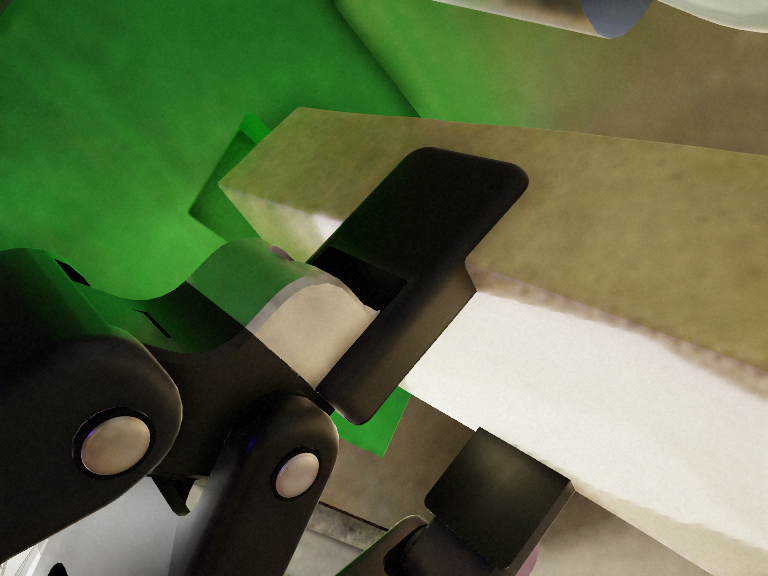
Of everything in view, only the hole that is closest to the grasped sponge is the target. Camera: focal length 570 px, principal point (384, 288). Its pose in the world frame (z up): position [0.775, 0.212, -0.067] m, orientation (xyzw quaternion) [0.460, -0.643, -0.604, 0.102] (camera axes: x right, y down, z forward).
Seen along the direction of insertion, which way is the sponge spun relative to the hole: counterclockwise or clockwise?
It's spun clockwise.
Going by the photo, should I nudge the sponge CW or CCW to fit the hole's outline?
Nudge it 12° CCW.
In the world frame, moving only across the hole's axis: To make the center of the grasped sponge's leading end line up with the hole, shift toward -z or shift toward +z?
-z
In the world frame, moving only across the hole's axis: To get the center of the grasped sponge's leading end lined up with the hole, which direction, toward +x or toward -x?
-x
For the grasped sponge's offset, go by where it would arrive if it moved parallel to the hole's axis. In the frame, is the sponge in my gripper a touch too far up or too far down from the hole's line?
down
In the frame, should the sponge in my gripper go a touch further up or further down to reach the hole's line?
up
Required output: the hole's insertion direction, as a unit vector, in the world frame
[0.00, 1.00, 0.00]
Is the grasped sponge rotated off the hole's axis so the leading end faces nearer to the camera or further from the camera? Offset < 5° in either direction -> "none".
none
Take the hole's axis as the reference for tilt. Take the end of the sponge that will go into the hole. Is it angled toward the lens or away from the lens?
Away from the lens
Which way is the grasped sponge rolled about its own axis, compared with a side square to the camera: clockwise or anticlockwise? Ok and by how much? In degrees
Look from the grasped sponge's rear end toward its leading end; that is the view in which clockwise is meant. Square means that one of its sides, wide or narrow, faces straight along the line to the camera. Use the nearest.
25° clockwise
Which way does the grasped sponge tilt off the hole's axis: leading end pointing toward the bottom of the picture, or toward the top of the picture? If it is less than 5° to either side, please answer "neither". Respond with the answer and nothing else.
Up
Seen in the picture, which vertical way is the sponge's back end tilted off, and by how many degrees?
Down, 8°
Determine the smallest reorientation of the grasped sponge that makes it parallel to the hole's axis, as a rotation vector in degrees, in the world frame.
[9, 0, 2]
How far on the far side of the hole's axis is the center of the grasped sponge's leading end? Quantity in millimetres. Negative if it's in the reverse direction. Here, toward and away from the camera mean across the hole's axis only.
-4.3
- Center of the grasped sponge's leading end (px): (335, 254)
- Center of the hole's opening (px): (322, 246)
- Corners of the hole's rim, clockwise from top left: (249, 109), (415, 268), (377, 348), (185, 212)
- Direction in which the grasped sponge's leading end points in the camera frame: [-0.66, -0.29, 0.69]
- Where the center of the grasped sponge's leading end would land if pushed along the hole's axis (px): (308, 249)
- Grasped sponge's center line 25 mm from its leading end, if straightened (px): (414, 267)
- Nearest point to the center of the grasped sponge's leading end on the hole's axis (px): (349, 250)
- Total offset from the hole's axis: 4.5 mm
